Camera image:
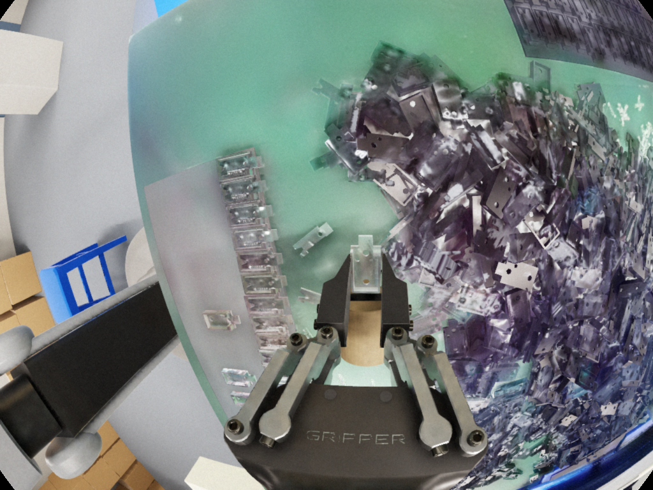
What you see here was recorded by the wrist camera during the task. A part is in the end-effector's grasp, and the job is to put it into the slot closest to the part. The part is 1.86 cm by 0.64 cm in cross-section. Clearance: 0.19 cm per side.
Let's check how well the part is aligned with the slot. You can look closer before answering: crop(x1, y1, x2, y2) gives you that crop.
crop(300, 220, 410, 330)
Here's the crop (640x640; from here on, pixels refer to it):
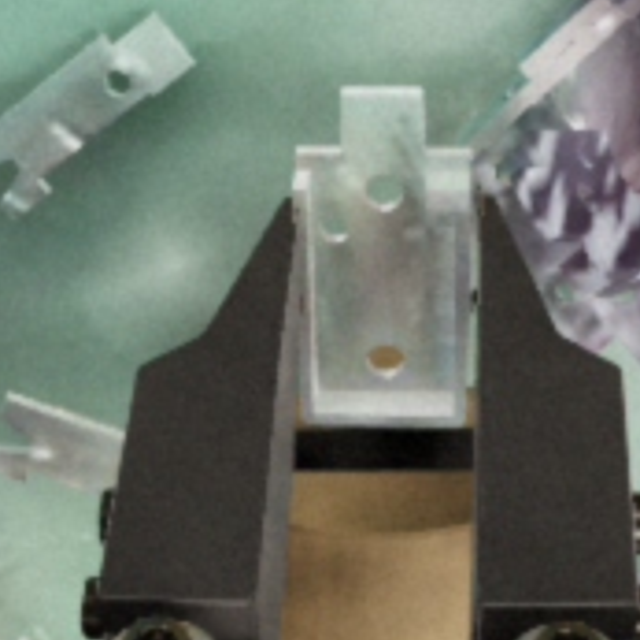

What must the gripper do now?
Swing the part's tail end 10° farther from the camera, pivoting on its leading end. Then guide it straight in.
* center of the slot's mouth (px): (387, 449)
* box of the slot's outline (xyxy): [285, 429, 486, 469]
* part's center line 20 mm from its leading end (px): (383, 254)
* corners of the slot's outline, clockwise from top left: (294, 431), (485, 429), (486, 467), (285, 469)
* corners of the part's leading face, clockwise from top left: (305, 393), (466, 395), (466, 427), (300, 424)
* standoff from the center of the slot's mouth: 5 mm
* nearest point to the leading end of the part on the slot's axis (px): (386, 412)
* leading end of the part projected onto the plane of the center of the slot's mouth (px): (385, 446)
